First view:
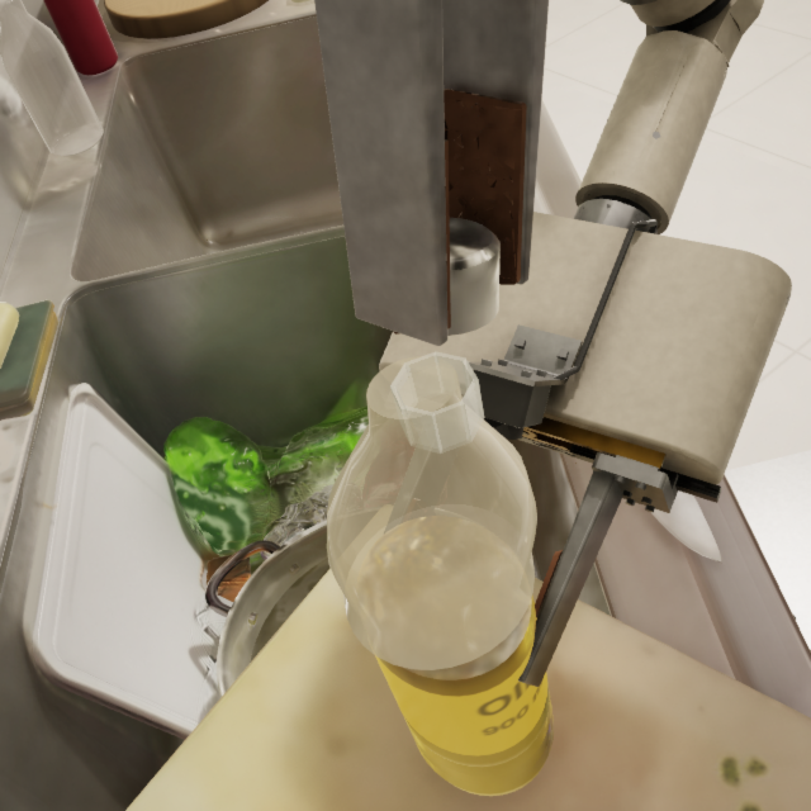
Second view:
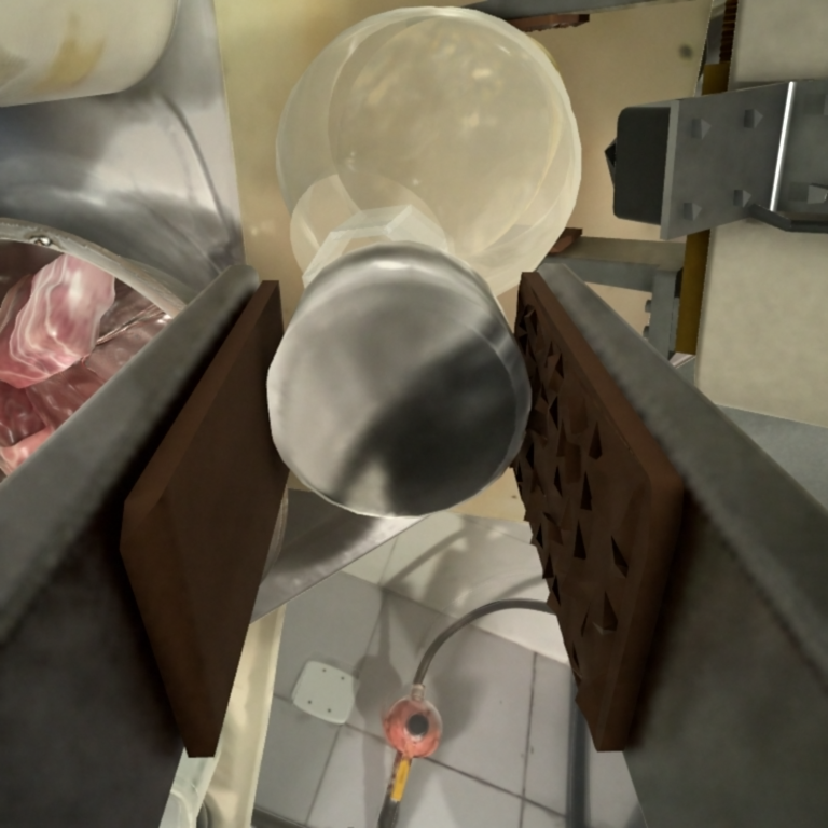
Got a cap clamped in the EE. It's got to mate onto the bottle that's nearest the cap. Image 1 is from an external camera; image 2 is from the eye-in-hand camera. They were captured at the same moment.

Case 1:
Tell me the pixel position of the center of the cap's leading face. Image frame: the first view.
(442, 307)
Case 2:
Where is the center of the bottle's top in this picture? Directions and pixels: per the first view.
(434, 382)
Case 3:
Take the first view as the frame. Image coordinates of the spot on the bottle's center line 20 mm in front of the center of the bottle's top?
(422, 329)
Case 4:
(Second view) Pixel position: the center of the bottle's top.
(372, 298)
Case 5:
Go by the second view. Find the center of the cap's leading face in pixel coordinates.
(399, 350)
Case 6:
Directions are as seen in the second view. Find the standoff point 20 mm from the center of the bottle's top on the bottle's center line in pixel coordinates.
(333, 345)
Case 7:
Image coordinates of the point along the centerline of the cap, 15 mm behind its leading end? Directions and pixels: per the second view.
(398, 399)
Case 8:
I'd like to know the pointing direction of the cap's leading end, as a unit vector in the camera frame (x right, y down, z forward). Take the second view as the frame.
[-0.02, -0.47, 0.88]
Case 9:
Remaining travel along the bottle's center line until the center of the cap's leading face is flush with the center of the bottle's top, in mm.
20.0 mm
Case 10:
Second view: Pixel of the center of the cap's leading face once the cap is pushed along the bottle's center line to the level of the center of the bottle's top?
(428, 302)
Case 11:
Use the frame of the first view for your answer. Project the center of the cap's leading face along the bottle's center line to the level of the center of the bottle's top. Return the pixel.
(452, 360)
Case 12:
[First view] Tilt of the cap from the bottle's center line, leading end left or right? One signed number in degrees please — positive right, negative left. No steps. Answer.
-8.3
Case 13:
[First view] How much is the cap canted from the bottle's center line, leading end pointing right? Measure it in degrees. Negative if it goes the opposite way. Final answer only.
-8.3
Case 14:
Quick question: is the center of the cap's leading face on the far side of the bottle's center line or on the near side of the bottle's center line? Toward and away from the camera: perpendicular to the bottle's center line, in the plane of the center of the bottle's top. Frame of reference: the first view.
far side
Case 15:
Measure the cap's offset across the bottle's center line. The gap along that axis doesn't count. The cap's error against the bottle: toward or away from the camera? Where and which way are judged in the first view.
Away
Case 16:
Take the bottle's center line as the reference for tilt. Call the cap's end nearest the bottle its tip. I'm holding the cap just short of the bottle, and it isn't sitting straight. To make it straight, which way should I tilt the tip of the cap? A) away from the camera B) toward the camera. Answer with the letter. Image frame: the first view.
A
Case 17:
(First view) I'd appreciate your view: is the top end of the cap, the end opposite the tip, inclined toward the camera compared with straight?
No
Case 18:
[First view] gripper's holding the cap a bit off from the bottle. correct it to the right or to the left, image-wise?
to the left
